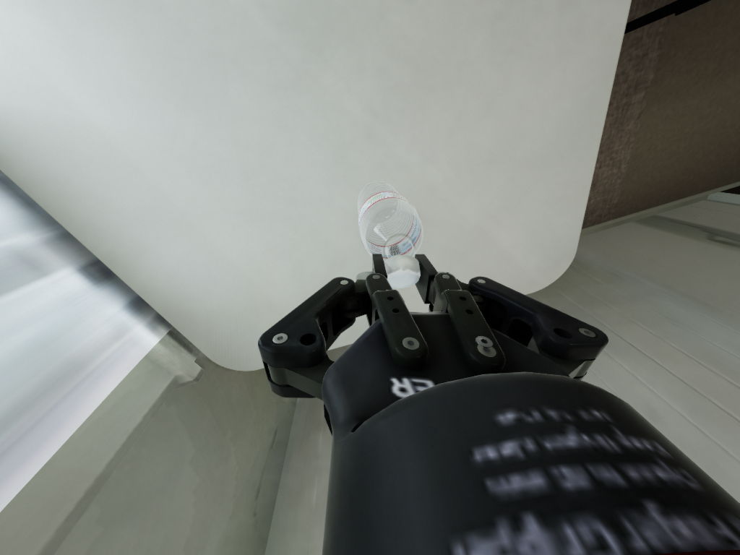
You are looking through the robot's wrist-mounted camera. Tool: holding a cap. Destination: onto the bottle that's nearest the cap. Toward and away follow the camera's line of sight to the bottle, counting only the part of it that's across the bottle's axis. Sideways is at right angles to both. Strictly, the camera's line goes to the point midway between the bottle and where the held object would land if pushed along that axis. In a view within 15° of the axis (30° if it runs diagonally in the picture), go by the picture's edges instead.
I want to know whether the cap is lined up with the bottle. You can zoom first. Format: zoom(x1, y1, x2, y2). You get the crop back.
zoom(340, 210, 440, 310)
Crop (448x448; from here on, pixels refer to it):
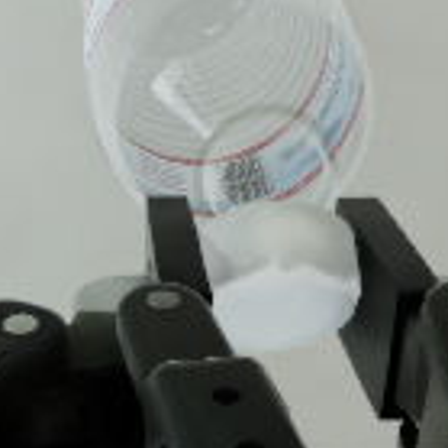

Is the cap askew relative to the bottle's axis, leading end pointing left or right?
right

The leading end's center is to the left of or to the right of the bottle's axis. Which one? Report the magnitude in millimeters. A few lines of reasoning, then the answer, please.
Leading end at [267, 252], bottle at [276, 198]
Gap along the axis ≈ 17.0 mm
Pushed straight on, it lands at [249, 206]
Its miss has a component of 27.9 px left
Scale that way ≈ 5.62 px/mm
Offset = 27.9 / 5.62 = 5.0 mm
Answer: 5.0 mm left

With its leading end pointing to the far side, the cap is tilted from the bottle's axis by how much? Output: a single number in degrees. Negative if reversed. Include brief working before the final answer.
Leading end at [267, 252]
10 mm back along its center line: [274, 303]
If it were straight, that would be at [279, 283]
The difference has a component of 20.8 px to the far side
At about 5.31 px/mm, that's 20.8 / 5.31 = 3.9 mm
Its tail end leans asin(3.9 / 10) = 23° that way, so its leading end points to the near side
Answer: -23
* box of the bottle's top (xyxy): [214, 139, 336, 253]
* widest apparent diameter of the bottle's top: 128 px
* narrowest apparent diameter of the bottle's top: 110 px
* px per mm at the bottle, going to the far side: 4.9
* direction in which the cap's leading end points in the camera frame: [-0.04, -0.84, 0.53]
